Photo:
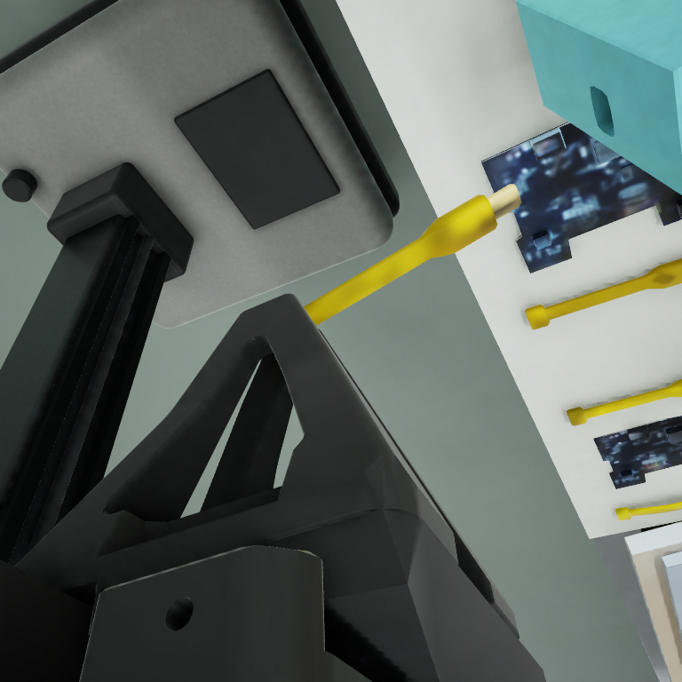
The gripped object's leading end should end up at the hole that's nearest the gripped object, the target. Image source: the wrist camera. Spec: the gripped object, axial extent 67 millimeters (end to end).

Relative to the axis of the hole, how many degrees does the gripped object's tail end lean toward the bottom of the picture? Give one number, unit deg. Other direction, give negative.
-1.2
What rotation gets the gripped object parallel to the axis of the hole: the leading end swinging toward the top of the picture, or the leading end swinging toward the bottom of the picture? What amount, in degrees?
1.2 deg up
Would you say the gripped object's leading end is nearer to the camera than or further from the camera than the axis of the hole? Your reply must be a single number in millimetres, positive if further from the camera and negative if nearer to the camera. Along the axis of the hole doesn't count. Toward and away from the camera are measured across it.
4.8
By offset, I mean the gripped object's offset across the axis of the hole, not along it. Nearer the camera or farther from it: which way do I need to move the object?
Nearer the camera.
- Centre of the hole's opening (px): [602, 111]
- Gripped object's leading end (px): [517, 193]
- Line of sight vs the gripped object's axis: 76.8 deg
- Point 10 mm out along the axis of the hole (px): [561, 137]
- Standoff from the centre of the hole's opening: 22.6 mm
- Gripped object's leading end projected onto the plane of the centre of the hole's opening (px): [606, 138]
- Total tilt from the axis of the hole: 1.5 deg
